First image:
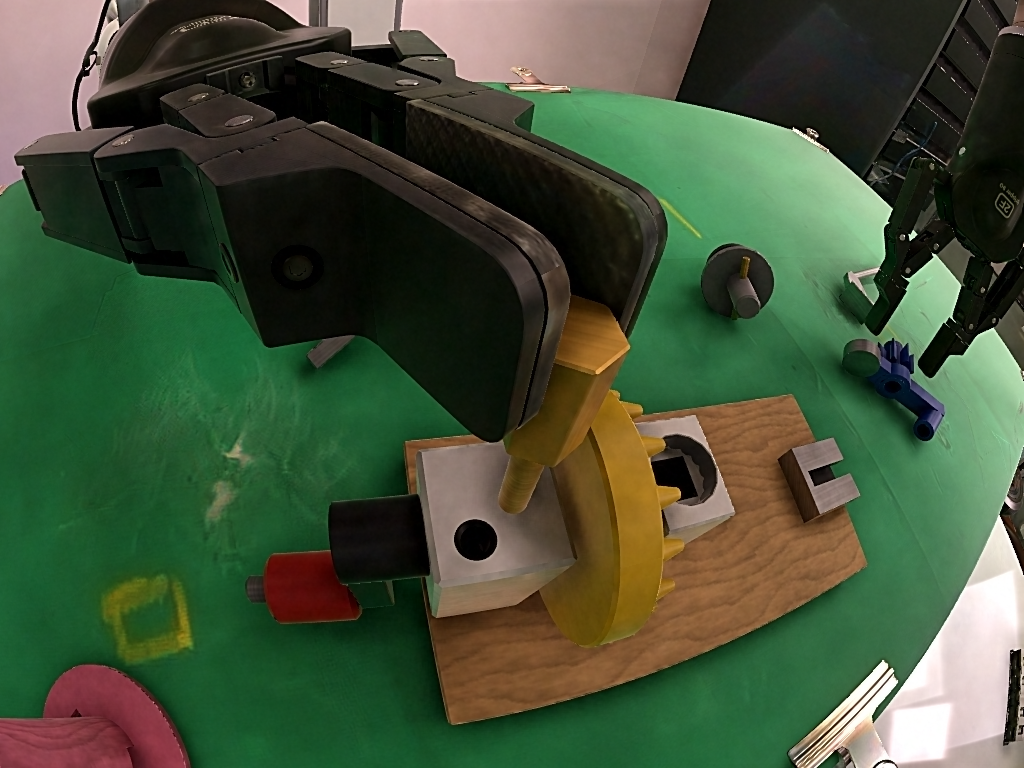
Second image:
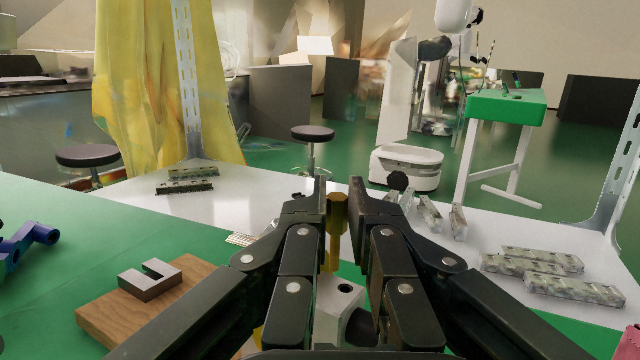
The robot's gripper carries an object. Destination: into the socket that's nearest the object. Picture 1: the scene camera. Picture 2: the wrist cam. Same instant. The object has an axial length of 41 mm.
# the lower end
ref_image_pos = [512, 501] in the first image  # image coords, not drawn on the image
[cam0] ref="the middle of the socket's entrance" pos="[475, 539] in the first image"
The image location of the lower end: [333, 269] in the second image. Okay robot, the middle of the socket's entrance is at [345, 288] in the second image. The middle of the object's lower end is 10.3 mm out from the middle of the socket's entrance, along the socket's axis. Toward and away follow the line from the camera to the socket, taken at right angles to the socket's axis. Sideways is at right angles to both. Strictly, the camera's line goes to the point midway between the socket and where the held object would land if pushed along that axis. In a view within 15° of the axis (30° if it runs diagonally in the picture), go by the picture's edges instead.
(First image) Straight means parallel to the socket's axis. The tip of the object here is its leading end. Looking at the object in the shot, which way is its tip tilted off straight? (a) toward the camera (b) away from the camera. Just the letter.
a

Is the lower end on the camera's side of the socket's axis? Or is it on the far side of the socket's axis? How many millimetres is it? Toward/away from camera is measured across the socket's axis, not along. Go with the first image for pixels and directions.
5.7 mm to the far side

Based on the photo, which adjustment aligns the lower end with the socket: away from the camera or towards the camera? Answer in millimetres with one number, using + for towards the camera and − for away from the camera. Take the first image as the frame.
+5.7

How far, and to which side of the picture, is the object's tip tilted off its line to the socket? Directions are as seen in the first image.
3° to the right
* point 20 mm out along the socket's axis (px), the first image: [489, 503]
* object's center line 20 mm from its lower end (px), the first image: [534, 441]
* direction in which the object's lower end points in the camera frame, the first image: [-0.15, 0.61, 0.78]
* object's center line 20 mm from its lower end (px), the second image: [335, 235]
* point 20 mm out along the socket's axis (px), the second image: [348, 253]
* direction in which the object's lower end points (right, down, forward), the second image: [-0.02, 0.92, 0.38]
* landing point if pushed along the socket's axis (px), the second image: [332, 287]
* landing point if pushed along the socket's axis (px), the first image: [502, 520]

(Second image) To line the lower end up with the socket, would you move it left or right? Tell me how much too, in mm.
6.5 mm right

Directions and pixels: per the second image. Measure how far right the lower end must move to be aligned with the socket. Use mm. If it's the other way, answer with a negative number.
+6.5
